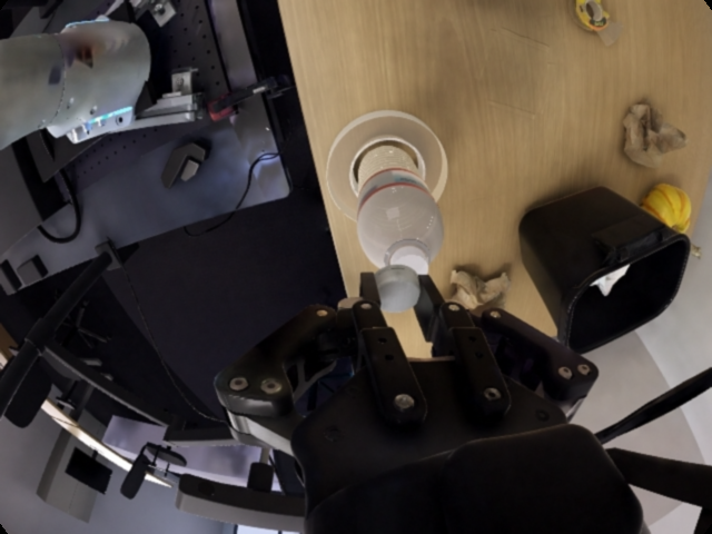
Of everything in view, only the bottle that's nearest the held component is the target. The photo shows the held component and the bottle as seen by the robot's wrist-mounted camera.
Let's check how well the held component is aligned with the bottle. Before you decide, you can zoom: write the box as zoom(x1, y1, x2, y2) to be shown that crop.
zoom(340, 220, 460, 340)
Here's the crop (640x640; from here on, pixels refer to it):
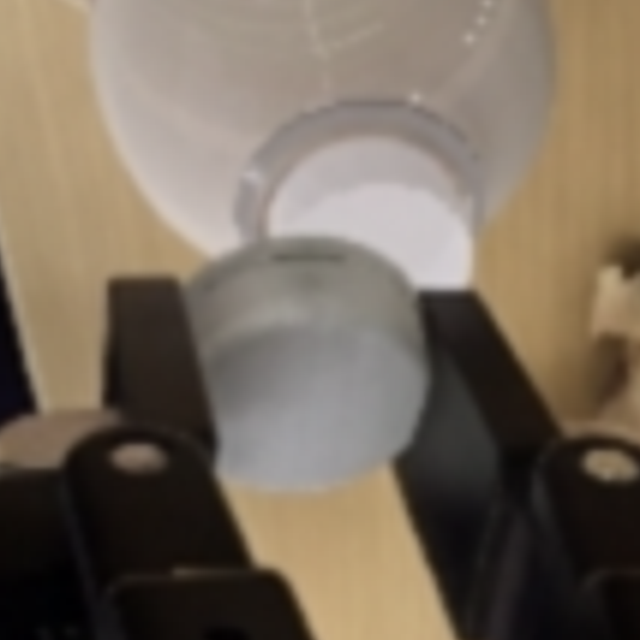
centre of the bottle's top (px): (373, 268)
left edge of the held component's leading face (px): (161, 355)
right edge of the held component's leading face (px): (422, 310)
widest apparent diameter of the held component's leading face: 265 px
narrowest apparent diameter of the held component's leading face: 187 px
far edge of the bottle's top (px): (385, 345)
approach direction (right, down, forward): [0.02, -0.58, 0.81]
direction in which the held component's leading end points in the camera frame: [-0.01, -0.66, 0.75]
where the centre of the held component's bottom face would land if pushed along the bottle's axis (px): (285, 286)
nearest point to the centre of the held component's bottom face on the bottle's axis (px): (383, 314)

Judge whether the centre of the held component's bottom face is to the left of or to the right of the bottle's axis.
left

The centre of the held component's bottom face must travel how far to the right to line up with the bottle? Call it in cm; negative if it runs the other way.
0.99
